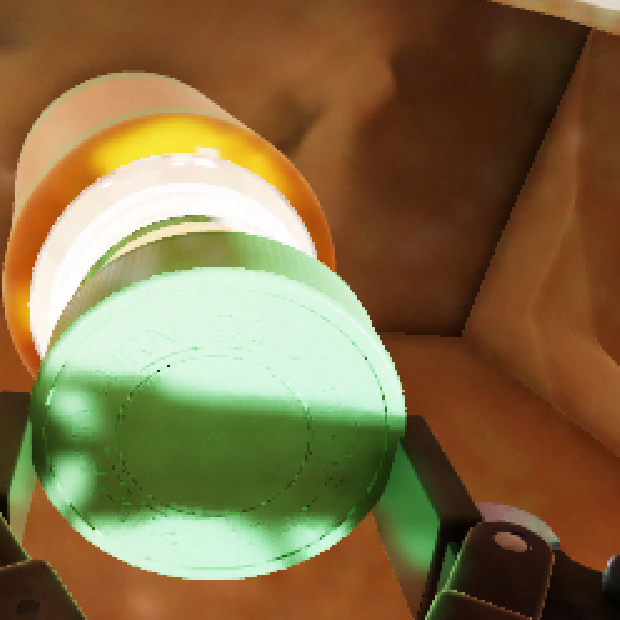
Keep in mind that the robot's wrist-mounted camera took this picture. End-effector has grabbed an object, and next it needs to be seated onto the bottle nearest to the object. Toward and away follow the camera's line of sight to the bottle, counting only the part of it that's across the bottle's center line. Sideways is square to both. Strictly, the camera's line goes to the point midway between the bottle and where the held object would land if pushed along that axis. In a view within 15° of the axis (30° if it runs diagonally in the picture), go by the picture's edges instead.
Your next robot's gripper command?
Tilt the object's rear end 9° right and 3° towards the camera, pivoting on its leading end. Then slide it straight on.
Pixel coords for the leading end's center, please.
(210, 388)
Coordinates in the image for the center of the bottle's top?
(195, 348)
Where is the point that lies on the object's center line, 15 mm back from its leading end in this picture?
(212, 430)
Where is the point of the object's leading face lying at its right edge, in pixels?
(377, 341)
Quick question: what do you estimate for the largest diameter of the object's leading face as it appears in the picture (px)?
338 px
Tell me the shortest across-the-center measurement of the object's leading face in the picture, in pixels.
286 px
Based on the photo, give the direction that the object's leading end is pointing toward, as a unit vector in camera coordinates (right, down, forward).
[0.05, -0.50, 0.87]
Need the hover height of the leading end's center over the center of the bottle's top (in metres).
0.0191 m
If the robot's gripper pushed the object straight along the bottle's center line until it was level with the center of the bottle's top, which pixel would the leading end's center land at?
(196, 351)
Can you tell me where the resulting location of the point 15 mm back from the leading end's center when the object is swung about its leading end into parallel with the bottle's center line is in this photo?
(223, 423)
